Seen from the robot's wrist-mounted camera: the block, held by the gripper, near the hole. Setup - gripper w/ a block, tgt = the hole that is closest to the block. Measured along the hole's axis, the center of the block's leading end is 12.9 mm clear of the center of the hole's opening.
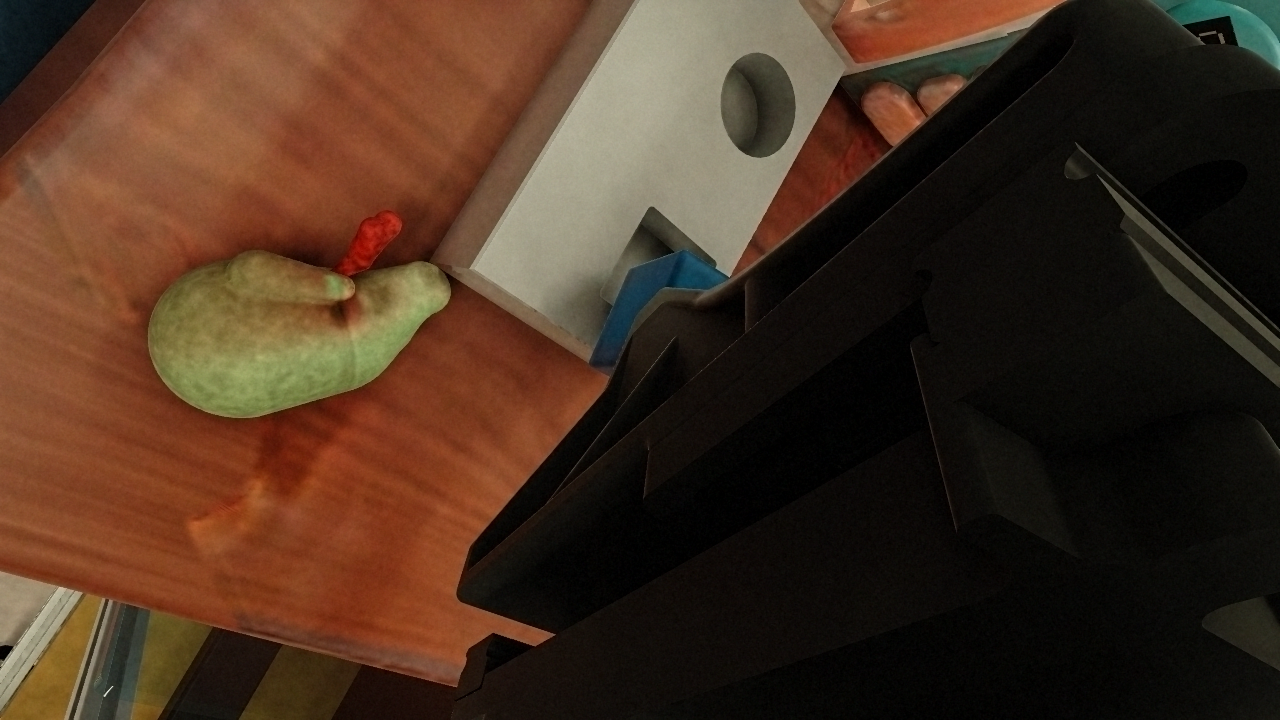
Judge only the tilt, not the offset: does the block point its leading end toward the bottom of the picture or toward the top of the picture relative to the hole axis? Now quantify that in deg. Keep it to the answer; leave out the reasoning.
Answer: 11.0° down
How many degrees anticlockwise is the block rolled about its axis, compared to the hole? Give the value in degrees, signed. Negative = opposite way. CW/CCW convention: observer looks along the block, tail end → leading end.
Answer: 3.6
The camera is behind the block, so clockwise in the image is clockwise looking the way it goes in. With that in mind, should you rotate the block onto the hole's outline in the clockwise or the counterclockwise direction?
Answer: Rotate it in the clockwise direction.
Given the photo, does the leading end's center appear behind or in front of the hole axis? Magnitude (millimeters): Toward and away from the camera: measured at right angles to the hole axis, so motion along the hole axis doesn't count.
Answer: 7.6 mm in front
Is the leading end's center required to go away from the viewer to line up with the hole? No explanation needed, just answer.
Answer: yes
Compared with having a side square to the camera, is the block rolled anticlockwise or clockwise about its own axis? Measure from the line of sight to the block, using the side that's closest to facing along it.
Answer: clockwise
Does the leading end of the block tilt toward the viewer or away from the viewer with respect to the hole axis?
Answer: away
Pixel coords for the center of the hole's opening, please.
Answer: (661, 278)
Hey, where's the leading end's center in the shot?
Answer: (652, 339)
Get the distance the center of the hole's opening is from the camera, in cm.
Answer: 20.2 cm
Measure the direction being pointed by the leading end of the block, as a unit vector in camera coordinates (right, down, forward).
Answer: [-0.45, 0.03, 0.89]
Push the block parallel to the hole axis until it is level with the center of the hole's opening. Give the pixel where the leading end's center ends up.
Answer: (629, 333)
